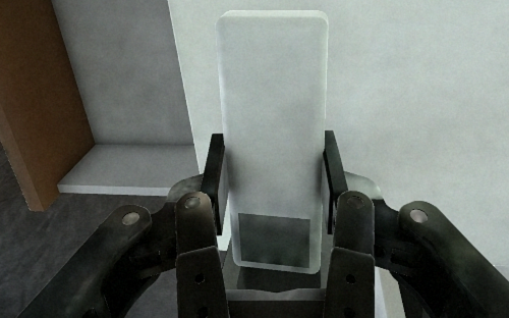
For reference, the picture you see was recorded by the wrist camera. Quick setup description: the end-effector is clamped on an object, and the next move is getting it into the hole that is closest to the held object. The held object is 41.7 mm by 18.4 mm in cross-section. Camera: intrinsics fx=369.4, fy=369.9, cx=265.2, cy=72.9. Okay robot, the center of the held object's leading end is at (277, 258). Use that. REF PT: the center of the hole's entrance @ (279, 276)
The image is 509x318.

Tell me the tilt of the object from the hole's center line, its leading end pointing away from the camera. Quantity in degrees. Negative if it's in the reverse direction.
-1
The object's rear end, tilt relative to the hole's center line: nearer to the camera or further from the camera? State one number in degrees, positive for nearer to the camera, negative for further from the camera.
-1
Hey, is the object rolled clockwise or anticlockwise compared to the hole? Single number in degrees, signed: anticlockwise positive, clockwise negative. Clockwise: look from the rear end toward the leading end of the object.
-1
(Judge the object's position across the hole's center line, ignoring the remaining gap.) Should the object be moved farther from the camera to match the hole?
Yes
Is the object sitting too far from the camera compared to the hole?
No
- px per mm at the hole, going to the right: 2.0
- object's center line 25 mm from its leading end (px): (276, 217)
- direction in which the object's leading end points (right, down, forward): [0.03, 0.93, 0.36]
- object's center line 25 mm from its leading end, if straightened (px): (272, 218)
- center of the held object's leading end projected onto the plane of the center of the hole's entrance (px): (280, 279)
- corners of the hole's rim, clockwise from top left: (242, 259), (321, 262), (321, 296), (234, 292)
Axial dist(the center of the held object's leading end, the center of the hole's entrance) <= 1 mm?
no
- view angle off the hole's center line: 39°
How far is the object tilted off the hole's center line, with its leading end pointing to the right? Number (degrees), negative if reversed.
-5
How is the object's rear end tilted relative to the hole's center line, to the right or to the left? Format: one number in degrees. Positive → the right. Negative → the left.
+5
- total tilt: 5°
